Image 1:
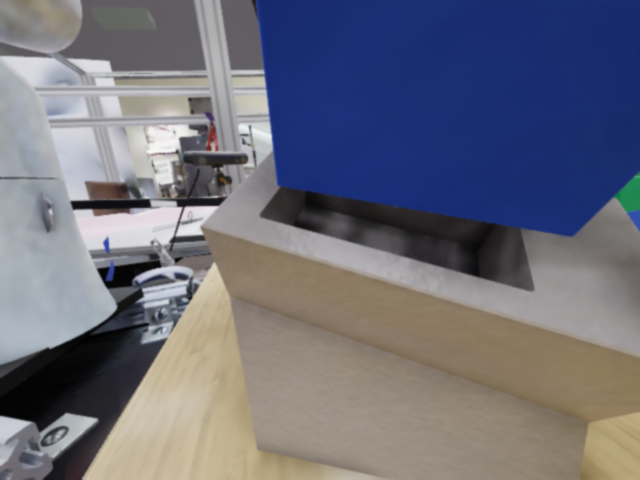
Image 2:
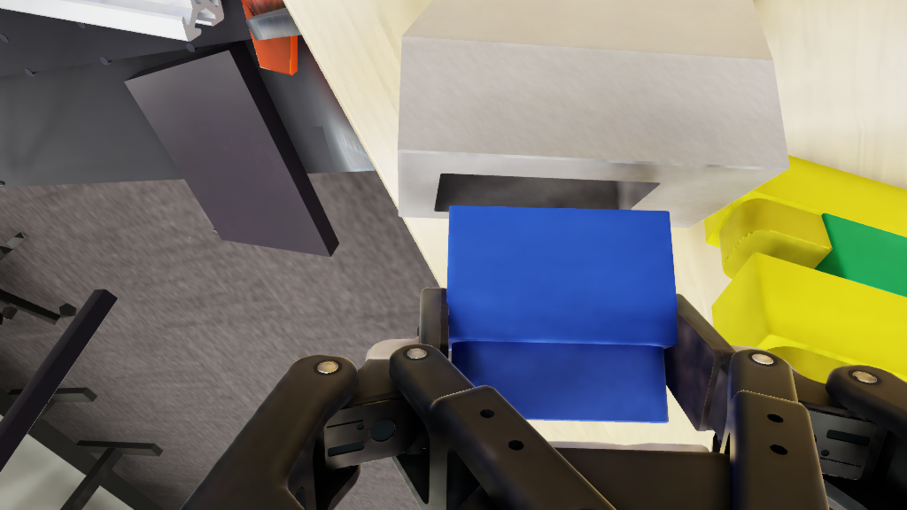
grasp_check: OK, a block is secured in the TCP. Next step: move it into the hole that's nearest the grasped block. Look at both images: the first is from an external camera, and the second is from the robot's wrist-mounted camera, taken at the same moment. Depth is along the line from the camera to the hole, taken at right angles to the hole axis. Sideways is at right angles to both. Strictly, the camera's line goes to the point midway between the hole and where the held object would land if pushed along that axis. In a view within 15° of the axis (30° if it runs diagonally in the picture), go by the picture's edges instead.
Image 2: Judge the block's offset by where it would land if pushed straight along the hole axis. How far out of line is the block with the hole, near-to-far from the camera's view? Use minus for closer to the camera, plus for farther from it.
-2.4 mm
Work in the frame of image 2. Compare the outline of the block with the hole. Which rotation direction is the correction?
Clockwise
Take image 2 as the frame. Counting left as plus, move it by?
3.2 mm
